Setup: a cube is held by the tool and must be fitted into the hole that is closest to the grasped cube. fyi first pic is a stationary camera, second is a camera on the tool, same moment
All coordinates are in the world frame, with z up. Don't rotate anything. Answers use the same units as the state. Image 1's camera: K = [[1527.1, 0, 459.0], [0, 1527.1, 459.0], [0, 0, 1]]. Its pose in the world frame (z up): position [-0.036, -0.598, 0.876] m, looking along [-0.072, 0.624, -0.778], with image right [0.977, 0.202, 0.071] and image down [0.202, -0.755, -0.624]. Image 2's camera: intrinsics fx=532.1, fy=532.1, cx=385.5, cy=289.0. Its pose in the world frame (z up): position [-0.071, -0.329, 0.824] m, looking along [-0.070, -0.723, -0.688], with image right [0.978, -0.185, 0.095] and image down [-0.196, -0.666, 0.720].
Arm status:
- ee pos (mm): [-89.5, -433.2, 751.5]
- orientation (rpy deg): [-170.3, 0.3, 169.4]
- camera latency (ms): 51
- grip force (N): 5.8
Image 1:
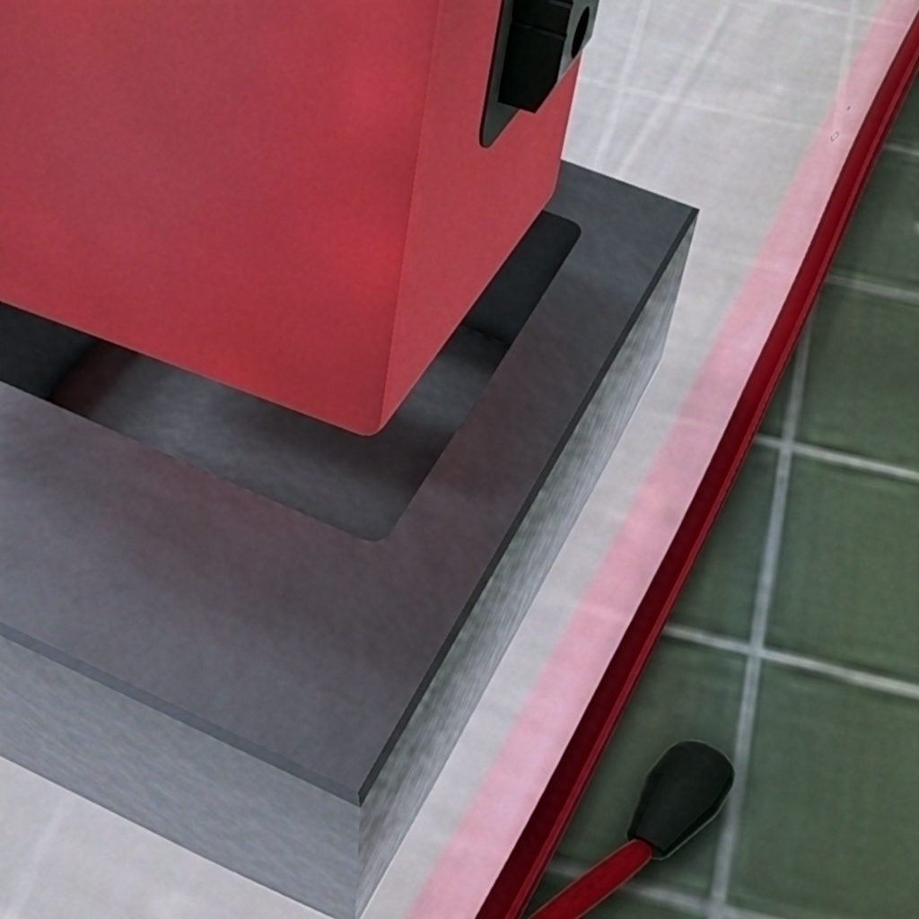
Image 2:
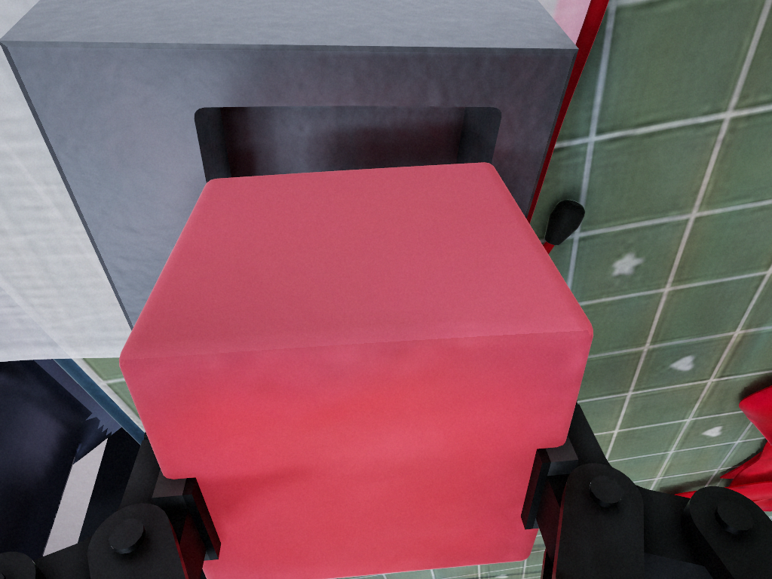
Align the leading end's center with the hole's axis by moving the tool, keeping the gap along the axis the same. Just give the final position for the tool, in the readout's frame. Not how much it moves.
[-88.6, -426.5, 751.5]
